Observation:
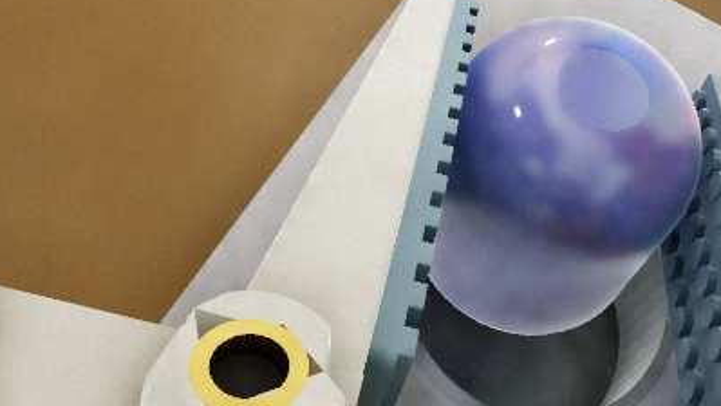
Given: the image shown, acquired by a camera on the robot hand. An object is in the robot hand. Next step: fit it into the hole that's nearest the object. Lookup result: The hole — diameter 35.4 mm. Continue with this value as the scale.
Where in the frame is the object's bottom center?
(521, 224)
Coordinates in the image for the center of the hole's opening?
(540, 273)
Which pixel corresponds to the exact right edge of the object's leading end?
(627, 239)
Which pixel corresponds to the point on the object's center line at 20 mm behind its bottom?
(567, 148)
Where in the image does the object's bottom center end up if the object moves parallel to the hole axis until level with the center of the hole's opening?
(517, 231)
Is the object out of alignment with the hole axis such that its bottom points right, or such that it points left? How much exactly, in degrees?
1° right
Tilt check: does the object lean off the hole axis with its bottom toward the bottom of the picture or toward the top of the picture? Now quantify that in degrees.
1° down
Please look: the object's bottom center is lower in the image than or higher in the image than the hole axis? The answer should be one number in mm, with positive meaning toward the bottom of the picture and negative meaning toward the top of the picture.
-5
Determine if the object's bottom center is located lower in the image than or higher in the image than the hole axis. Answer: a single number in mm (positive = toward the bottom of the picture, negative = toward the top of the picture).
-5
